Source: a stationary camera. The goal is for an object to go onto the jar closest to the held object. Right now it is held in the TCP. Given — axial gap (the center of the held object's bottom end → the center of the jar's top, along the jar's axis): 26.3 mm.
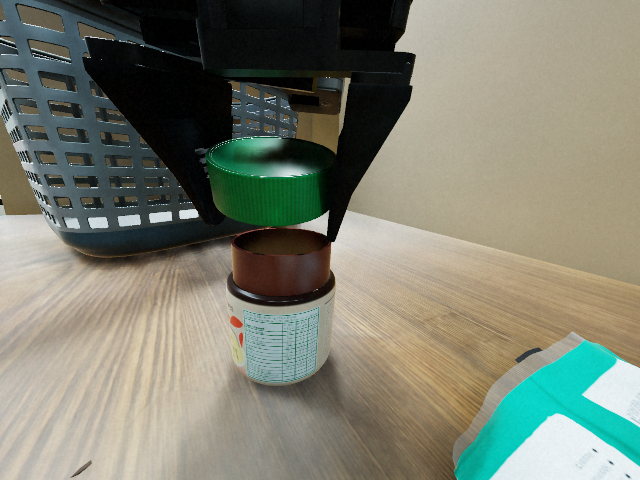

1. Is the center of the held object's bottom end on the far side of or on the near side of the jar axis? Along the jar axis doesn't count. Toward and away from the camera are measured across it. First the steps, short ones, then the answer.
Lower end at (276, 194), jar at (282, 239)
Gap along the axis ≈ 26.3 mm
Pushed straight on, it lands at (276, 237)
Its miss has a component of 1.7 px to the far side
Scale that way ≈ 0.45 px/mm
Offset = 1.7 / 0.45 = 3.8 mm
So: far side

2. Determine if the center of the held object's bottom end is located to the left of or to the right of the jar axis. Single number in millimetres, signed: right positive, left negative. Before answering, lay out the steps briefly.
Lower end at (276, 194), jar at (282, 239)
Gap along the axis ≈ 26.3 mm
Pushed straight on, it lands at (276, 237)
Its miss has a component of 6.6 px left
Scale that way ≈ 1.66 px/mm
Offset = 6.6 / 1.66 = 4.0 mm
So: -4.0

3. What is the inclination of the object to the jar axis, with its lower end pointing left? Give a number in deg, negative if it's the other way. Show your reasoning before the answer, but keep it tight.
Lower end at (276, 194)
20 mm back along its center line: (274, 160)
If it were straight, that would be at (275, 158)
The difference has a component of 0.8 px left
At about 1.86 px/mm, that's 0.8 / 1.86 = 0.4 mm
Its upper end leans asin(0.4 / 20) = 1° that way, so its lower end points right
So: -1

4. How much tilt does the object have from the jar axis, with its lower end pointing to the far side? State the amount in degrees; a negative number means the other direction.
+21
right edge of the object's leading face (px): (332, 195)
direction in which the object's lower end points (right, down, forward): [-0.08, 0.80, 0.60]
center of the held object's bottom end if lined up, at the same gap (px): (283, 195)
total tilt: 21°
